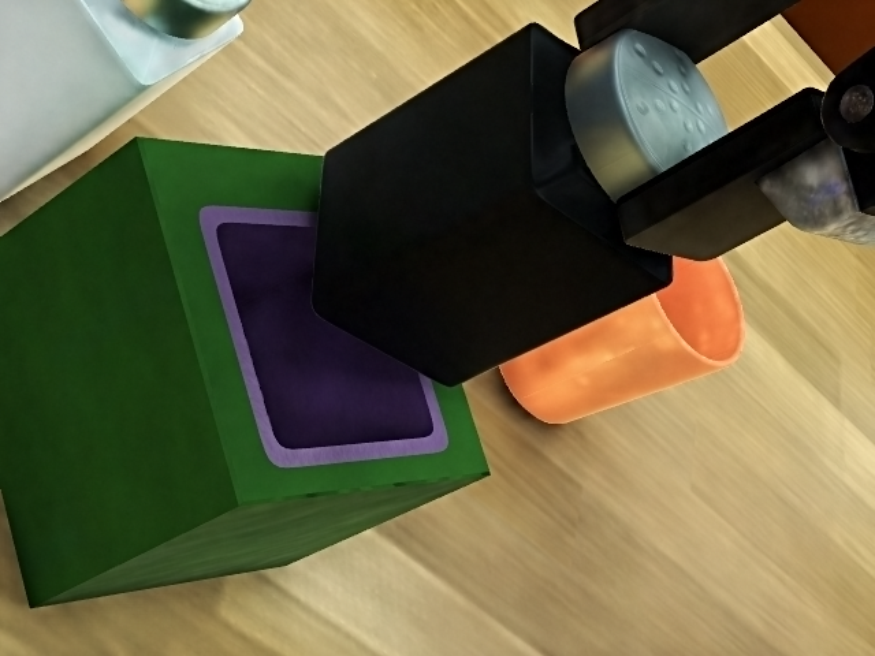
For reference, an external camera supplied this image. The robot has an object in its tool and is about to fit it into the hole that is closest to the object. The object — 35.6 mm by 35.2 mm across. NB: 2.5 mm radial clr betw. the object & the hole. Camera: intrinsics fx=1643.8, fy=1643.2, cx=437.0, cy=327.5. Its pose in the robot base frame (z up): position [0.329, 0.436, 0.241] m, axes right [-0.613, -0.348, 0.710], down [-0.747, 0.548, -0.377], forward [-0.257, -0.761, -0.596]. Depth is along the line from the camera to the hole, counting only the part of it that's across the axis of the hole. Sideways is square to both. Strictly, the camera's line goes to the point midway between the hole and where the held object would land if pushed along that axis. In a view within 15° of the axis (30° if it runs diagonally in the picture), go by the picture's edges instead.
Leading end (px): (385, 272)
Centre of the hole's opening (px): (329, 332)
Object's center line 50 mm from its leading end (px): (601, 153)
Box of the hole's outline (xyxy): [211, 221, 437, 451]
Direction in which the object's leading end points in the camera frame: [-0.71, 0.36, 0.60]
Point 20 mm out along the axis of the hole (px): (409, 287)
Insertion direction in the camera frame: [-0.71, 0.38, 0.60]
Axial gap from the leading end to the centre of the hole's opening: 5 mm
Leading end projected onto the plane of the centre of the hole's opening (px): (365, 283)
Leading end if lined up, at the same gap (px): (348, 321)
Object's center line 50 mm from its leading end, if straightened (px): (600, 148)
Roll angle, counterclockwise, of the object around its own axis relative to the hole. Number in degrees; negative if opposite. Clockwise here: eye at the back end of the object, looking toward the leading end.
-26
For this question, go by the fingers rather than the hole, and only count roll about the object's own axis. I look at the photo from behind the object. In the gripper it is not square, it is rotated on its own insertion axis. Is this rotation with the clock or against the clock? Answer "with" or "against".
with
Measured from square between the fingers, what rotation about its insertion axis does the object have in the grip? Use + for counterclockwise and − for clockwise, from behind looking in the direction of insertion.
-17°
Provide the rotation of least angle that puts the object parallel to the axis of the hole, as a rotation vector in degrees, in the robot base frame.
[1, 1, 0]
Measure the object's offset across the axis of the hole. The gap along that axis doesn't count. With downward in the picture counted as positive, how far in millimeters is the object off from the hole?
-4 mm
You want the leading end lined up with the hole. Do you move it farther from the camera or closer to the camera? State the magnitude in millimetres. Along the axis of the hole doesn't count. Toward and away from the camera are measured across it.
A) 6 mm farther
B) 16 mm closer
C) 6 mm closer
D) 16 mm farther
B
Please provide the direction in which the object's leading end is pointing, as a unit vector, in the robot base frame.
[0.01, -0.01, -1.00]
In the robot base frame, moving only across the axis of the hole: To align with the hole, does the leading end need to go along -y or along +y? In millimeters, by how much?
+y, 16 mm
